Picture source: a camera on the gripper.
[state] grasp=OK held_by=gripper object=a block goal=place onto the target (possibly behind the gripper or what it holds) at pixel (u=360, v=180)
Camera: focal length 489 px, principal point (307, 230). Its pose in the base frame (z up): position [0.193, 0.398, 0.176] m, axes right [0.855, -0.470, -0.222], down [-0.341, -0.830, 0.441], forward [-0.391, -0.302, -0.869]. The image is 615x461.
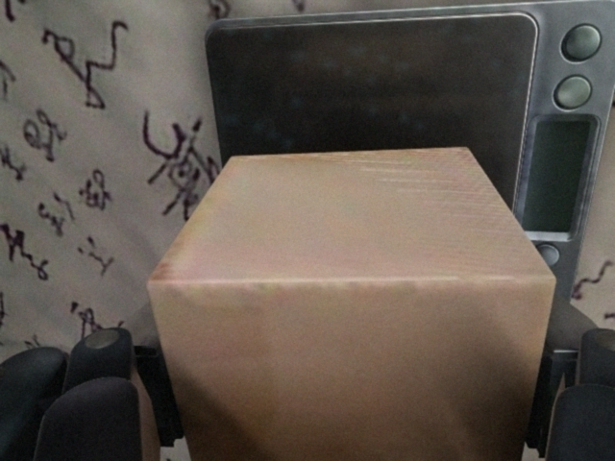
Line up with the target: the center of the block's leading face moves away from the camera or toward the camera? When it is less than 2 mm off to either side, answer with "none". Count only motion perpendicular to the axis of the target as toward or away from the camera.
toward
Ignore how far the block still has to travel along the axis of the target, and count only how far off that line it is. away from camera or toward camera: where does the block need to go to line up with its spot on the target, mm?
toward camera, 6 mm
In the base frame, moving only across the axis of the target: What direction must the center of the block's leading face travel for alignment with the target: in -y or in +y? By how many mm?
+y, 7 mm
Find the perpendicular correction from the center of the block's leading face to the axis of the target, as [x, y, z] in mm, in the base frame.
[1.6, 7.3, 0.0]
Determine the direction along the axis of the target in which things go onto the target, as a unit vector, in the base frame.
[0.00, 0.00, -1.00]
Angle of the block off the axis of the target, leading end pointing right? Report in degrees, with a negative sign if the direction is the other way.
-8
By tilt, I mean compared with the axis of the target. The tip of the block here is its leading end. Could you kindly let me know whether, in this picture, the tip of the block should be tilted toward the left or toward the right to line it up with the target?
The tip should be tilted toward the right.
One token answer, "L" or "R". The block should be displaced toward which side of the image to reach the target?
L
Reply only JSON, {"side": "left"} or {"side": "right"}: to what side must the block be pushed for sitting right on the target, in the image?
{"side": "left"}
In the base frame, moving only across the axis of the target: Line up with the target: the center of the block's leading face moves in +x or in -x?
+x
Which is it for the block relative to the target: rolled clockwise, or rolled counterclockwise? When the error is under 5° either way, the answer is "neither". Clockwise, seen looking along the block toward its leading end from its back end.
neither
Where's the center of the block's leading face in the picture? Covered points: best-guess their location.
(349, 252)
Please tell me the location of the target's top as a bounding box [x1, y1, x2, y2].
[200, 8, 543, 314]
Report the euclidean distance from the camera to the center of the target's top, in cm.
16.8 cm
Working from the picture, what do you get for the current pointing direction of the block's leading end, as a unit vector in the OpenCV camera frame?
[0.08, -0.46, 0.88]
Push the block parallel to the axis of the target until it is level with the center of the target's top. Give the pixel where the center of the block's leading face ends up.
(365, 200)
